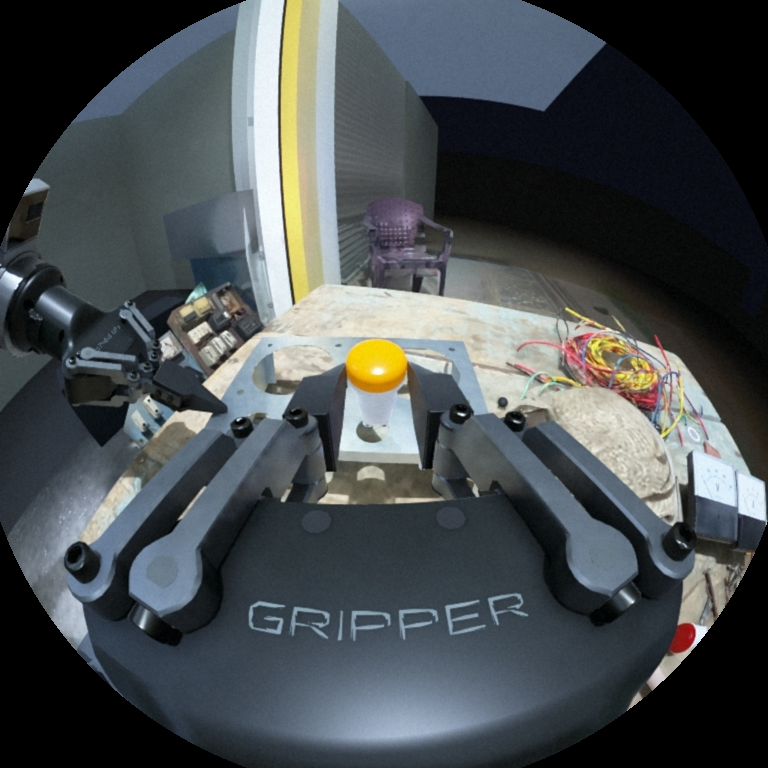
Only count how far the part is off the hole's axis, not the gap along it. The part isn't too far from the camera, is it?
No, it isn't.

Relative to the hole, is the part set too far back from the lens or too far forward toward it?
Too far forward toward the lens, 10.0 mm.

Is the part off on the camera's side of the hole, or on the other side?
the camera's side

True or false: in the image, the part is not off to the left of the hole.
True

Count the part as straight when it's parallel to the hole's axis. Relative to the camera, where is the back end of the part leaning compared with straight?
Toward the camera

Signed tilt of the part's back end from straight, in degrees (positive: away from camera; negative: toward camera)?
-9°
